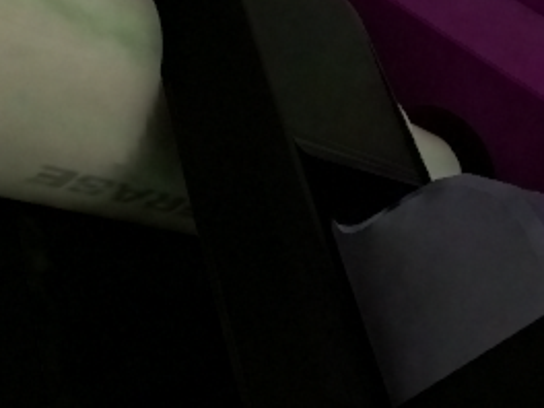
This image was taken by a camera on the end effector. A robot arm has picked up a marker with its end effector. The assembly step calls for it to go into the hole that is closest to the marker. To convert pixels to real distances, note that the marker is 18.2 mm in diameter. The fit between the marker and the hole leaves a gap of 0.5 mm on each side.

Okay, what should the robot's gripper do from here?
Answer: Tilt the marker's rear end 12.7° down in the image and 3.6° away from the camera, pivoting on its leading end. Then slide it straight in.
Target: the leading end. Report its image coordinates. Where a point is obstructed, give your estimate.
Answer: (415, 191)
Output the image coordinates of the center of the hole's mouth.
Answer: (423, 189)
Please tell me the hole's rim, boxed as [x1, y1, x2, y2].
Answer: [356, 104, 497, 277]
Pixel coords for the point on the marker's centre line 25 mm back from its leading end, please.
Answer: (278, 147)
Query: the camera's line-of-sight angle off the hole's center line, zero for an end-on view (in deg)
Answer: 33.1
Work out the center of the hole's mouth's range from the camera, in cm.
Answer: 12.2 cm
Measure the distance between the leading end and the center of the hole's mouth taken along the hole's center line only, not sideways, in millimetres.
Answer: 2
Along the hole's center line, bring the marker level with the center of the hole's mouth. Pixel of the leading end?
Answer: (426, 189)
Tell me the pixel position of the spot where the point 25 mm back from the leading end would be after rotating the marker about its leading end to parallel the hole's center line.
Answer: (266, 210)
